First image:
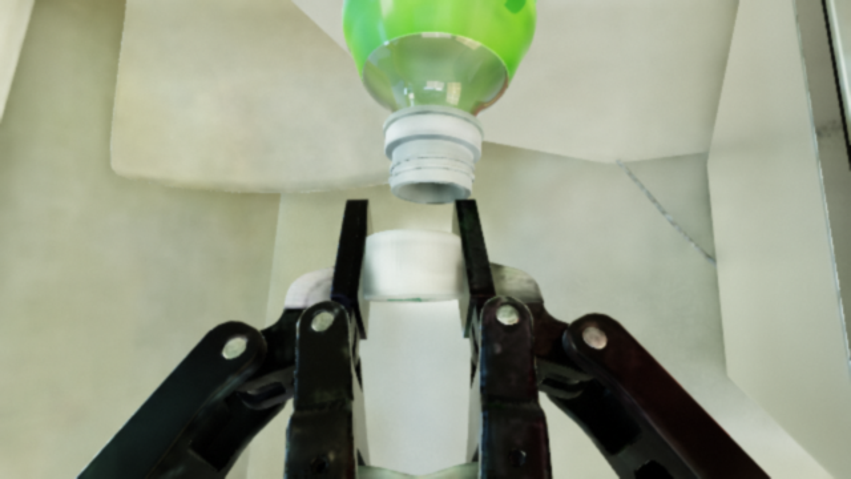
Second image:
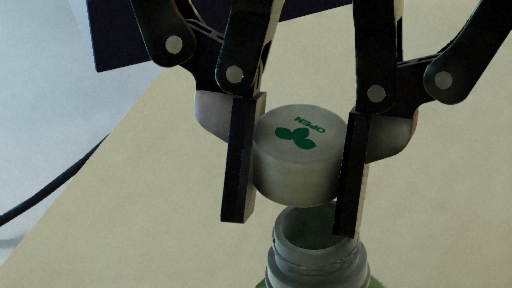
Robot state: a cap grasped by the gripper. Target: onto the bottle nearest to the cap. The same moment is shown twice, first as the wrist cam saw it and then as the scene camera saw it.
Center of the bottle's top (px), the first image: [431, 193]
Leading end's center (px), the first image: [412, 240]
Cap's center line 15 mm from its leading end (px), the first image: [413, 291]
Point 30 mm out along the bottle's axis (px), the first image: [426, 289]
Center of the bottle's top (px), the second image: [315, 225]
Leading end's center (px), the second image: [299, 177]
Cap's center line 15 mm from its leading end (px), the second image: [301, 138]
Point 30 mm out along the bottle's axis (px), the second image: [311, 151]
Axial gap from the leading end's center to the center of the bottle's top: 15.9 mm
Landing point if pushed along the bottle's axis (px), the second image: [302, 215]
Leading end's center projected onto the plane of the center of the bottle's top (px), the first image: [415, 189]
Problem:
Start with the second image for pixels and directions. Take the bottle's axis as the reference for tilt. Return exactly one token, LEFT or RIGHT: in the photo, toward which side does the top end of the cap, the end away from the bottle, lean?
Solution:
RIGHT
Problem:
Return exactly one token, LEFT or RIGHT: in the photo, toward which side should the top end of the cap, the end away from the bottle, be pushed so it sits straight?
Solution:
LEFT
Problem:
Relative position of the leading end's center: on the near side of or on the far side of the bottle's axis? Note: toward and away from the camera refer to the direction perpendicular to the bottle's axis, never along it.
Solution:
Far side
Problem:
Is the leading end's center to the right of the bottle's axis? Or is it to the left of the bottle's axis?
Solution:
Left
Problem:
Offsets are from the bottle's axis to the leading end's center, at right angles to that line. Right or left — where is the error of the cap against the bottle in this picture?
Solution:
Left
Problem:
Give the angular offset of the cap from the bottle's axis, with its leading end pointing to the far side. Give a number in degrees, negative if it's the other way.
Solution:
-2
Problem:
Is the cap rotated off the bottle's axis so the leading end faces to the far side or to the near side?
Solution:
Near side
